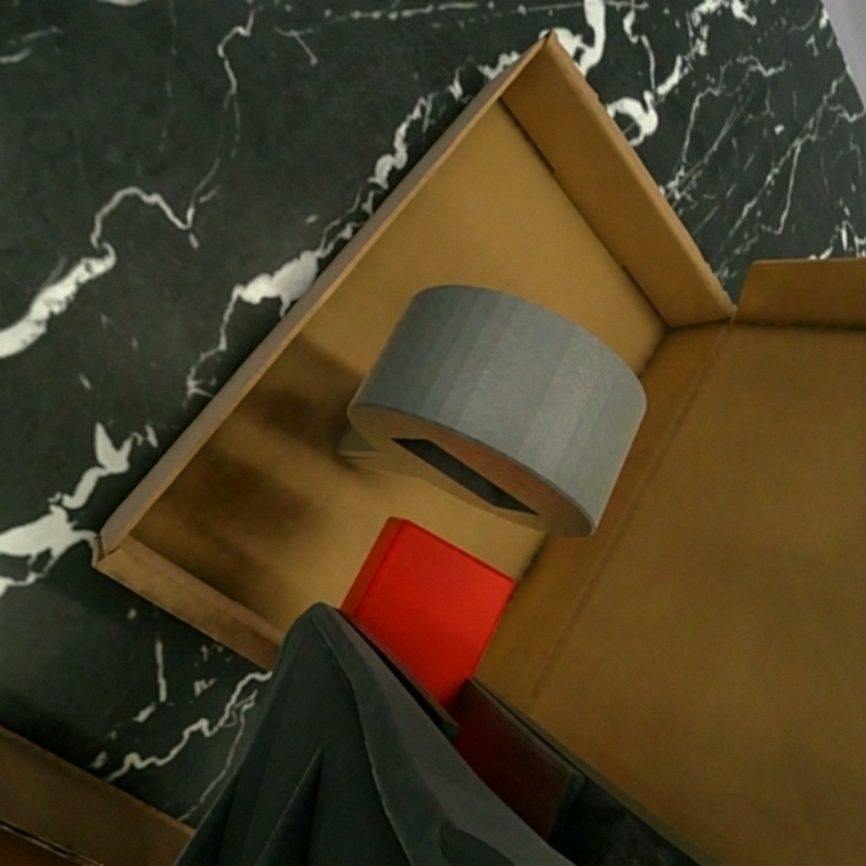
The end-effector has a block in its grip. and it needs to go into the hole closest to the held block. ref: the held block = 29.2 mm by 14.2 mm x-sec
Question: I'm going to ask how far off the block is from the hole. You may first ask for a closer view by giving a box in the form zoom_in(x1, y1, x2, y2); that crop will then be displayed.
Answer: zoom_in(320, 380, 650, 710)
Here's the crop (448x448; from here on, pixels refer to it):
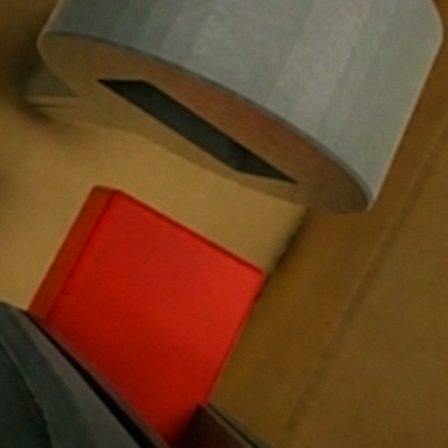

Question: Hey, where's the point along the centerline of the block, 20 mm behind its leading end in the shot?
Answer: (122, 340)

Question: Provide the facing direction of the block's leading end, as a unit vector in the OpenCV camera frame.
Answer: [0.46, -0.86, 0.23]

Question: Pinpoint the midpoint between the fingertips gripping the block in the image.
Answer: (130, 336)

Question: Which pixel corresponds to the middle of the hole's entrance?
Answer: (196, 131)

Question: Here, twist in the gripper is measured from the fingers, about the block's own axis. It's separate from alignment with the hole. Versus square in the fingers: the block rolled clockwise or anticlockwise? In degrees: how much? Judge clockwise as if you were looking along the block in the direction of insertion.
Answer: Anticlockwise, 12 degrees

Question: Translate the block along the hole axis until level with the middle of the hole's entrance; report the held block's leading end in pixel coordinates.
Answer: (216, 150)

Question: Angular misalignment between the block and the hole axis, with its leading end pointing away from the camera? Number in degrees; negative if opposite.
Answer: -1

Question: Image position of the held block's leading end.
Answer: (179, 226)

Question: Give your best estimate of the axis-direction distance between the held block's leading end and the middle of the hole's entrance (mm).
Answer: 14.1 mm

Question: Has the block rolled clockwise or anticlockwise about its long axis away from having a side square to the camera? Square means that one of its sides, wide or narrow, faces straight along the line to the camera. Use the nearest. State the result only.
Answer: Clockwise

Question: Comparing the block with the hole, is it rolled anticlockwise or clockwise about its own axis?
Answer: Anticlockwise

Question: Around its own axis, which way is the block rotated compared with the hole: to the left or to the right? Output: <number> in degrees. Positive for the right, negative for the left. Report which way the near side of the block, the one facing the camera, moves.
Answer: -12

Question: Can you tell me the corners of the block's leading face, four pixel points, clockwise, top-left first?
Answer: (93, 181), (116, 186), (270, 273), (233, 260)

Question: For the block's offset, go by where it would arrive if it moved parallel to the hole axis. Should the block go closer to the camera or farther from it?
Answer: Closer

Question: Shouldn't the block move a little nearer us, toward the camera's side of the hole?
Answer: Yes

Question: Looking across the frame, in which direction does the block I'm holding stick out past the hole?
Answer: To the right.

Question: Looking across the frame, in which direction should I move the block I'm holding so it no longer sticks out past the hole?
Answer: To the left.
